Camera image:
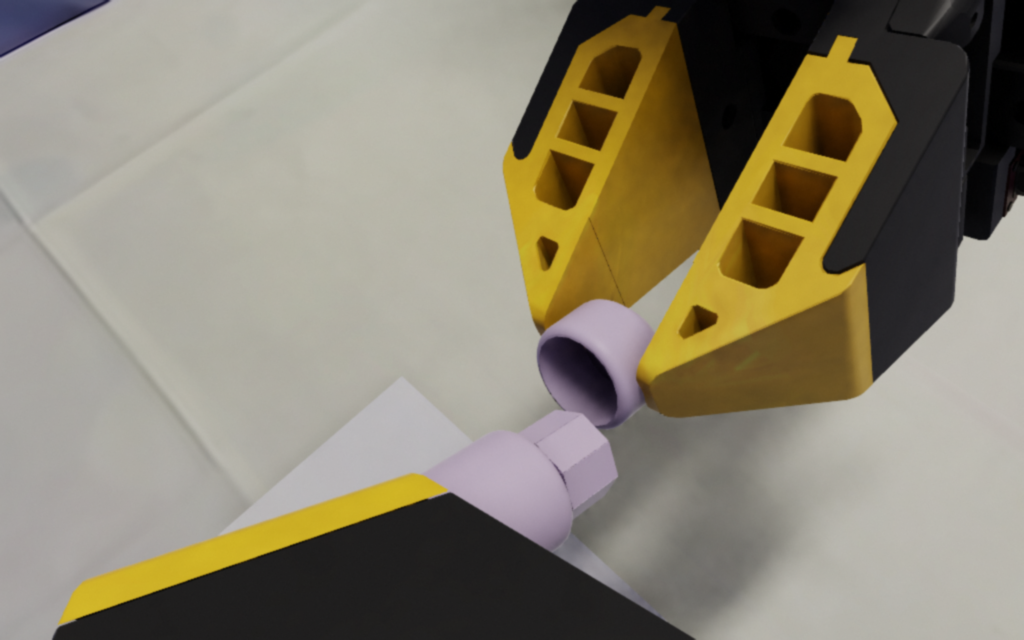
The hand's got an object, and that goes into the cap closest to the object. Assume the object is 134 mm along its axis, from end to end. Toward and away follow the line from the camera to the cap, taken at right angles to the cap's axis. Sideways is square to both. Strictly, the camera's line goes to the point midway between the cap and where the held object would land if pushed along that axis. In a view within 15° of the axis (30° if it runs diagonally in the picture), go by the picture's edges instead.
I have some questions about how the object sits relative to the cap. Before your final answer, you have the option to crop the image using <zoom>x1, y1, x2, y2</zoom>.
<zoom>430, 250, 740, 560</zoom>
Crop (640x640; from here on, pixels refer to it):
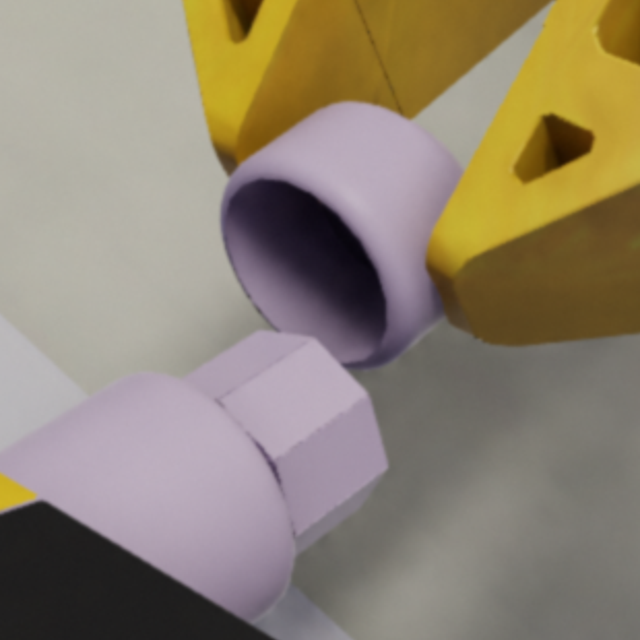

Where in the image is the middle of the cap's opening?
(303, 271)

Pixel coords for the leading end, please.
(309, 418)

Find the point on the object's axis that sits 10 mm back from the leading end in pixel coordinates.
(227, 474)

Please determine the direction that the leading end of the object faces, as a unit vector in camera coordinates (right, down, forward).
[0.71, -0.36, 0.60]

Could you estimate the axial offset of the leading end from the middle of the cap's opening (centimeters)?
0.79

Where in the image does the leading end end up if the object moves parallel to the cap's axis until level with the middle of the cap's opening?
(369, 367)

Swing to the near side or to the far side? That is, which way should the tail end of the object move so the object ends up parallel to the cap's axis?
Far side

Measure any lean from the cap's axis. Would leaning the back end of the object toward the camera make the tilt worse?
Yes

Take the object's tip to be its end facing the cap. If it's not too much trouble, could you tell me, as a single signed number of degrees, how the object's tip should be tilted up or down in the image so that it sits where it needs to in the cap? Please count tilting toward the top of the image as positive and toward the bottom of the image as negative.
+4.6°
